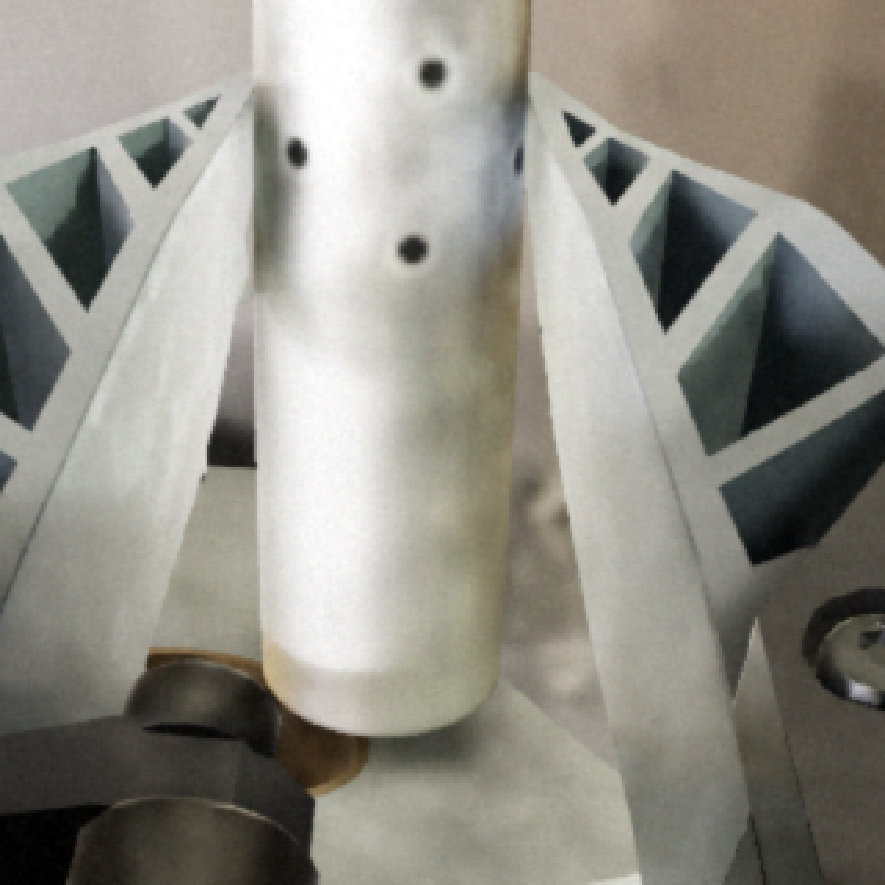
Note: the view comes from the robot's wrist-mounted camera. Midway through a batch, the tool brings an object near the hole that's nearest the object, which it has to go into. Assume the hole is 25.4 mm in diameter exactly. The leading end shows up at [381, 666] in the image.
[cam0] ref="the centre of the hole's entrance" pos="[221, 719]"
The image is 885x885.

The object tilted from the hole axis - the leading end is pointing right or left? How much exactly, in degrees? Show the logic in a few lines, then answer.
Leading end at [381, 666]
50 mm back along its center line: [388, 210]
If it were straight, that would be at [498, 197]
The difference has a component of 106.2 px left
At about 11.25 px/mm, that's 106.2 / 11.25 = 9.4 mm
Its back end leans asin(9.4 / 50) = 11° that way, so its leading end points right
Final answer: Right, 11 degrees

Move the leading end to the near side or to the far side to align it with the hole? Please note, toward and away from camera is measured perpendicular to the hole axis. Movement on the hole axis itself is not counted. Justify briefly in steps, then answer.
Leading end at [381, 666], hole at [221, 719]
Gap along the axis ≈ 5.1 mm
Pushed straight in, it lands at [370, 707]
Its miss has a component of 45.5 px to the far side
Scale that way ≈ 4.82 px/mm
Offset = 45.5 / 4.82 = 9.4 mm
Final answer: Near side

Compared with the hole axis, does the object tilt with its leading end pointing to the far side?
Yes

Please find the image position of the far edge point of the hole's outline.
[242, 662]

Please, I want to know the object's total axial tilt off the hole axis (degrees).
16 degrees
